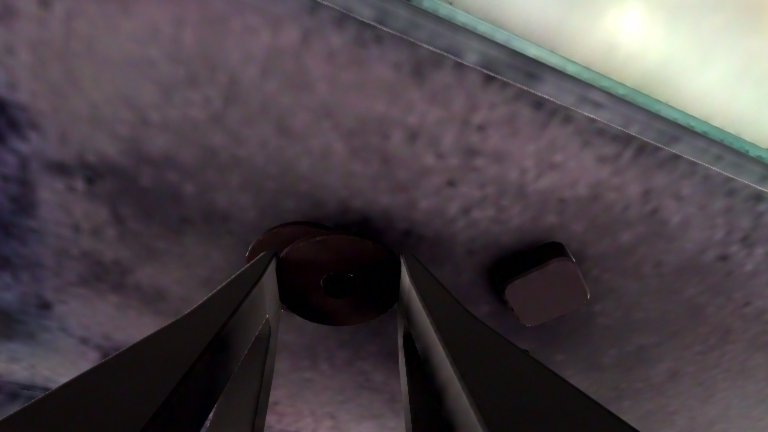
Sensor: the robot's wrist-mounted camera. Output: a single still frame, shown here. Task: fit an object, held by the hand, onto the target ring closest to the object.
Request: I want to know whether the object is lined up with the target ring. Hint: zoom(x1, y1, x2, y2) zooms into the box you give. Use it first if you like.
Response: zoom(160, 100, 470, 410)
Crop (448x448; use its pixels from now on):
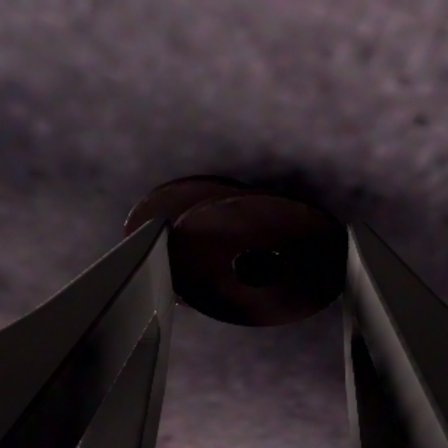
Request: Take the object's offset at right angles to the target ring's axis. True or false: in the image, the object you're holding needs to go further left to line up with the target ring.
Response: True
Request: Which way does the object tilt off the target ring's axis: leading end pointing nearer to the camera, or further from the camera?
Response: Nearer
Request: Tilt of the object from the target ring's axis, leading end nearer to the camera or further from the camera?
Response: Nearer
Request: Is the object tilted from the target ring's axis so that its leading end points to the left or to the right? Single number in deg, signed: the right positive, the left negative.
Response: +0.2
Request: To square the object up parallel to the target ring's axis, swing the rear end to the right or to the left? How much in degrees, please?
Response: 0.2° right
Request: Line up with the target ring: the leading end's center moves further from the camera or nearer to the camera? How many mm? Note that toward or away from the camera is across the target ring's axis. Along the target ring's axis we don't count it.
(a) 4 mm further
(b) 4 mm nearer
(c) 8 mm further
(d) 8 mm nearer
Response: c
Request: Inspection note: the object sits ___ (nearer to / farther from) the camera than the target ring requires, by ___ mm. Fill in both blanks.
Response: Nearer to, 8 mm
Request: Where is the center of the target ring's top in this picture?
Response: (208, 250)
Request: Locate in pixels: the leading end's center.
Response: (259, 258)
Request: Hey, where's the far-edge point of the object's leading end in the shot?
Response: (252, 317)
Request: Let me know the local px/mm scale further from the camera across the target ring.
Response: 4.4
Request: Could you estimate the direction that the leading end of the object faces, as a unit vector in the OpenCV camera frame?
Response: [-0.04, -0.63, 0.78]
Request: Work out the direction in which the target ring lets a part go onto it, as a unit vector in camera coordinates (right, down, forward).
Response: [-0.06, -0.55, 0.83]
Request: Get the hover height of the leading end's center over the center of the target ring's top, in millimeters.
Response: 10
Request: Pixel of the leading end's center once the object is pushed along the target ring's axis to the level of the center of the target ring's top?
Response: (260, 219)
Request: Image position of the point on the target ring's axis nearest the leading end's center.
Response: (202, 291)
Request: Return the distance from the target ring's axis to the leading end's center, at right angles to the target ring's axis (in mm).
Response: 11
